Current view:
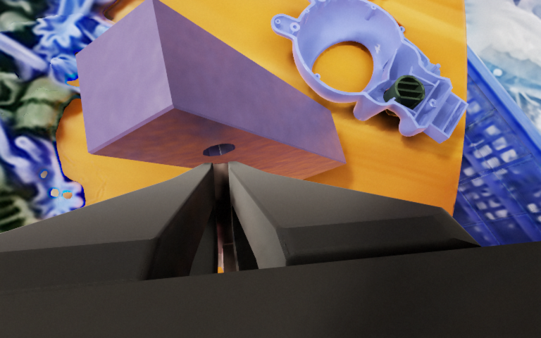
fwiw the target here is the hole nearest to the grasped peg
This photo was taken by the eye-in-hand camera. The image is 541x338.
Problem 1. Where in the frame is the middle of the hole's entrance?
[218, 150]
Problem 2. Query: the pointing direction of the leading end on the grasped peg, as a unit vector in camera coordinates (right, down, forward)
[-0.06, -1.00, -0.04]
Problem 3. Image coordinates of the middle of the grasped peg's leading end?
[220, 163]
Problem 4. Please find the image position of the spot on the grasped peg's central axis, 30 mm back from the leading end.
[226, 262]
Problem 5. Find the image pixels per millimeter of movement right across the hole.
3.3
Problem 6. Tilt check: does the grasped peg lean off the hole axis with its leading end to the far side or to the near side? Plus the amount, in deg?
Near side, 18°
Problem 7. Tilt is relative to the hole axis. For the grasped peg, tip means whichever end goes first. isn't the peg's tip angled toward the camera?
yes
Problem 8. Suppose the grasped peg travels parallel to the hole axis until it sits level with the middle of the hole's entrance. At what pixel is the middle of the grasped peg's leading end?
[217, 150]
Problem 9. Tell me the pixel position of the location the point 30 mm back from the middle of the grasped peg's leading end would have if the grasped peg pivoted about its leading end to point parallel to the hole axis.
[242, 264]
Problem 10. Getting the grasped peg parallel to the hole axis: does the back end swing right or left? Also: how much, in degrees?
Right, 9°
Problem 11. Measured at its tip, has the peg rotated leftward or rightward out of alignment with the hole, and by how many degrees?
Rightward, 9°
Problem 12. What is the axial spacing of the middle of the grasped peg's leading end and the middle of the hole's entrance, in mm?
4.2 mm
